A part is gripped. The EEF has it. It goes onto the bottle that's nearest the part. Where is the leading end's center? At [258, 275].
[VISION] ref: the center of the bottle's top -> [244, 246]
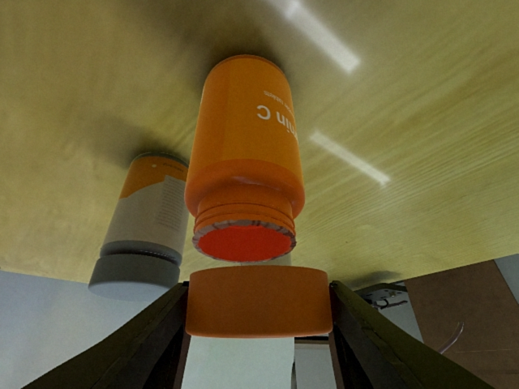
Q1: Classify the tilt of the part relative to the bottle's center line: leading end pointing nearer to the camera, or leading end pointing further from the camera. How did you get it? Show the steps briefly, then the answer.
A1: Leading end at [258, 275]
10 mm back along its center line: [258, 304]
If it were straight, that would be at [259, 304]
The difference has a component of 1.0 px further from the camera
At about 0.58 px/mm, that's 1.0 / 0.58 = 1.7 mm
Its tail end leans asin(1.7 / 10) = 10° that way, so its leading end points nearer to the camera
So: nearer
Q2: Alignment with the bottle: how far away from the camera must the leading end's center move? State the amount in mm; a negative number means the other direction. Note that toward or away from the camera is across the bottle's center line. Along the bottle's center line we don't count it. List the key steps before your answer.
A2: Leading end at [258, 275], bottle at [244, 246]
Gap along the axis ≈ 10.7 mm
Pushed straight on, it lands at [258, 248]
Its miss has a component of 2.7 px further from the camera
Scale that way ≈ 0.99 px/mm
Offset = 2.7 / 0.99 = 2.7 mm
So: -2.7
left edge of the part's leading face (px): [191, 276]
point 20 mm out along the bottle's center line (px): [244, 300]
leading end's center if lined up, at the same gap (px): [244, 273]
